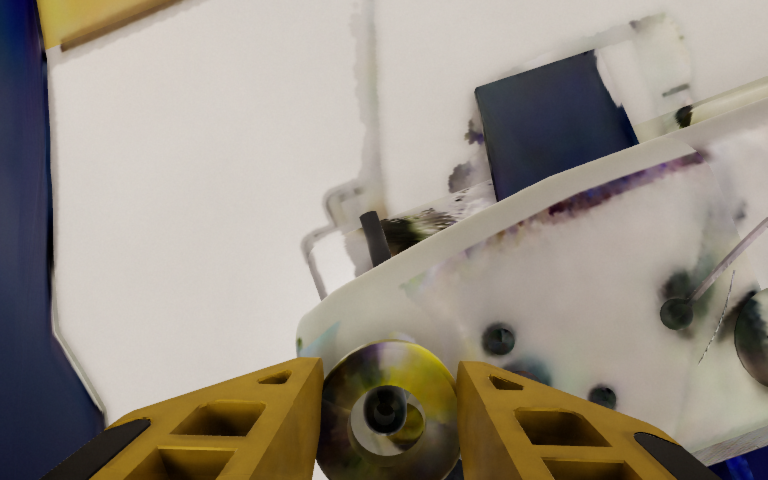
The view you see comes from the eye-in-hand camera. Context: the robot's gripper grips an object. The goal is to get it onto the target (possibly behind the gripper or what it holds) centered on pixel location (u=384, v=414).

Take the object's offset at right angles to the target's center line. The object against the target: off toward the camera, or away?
toward the camera

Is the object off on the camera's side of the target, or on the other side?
the camera's side

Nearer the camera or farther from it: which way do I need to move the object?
Farther from it.
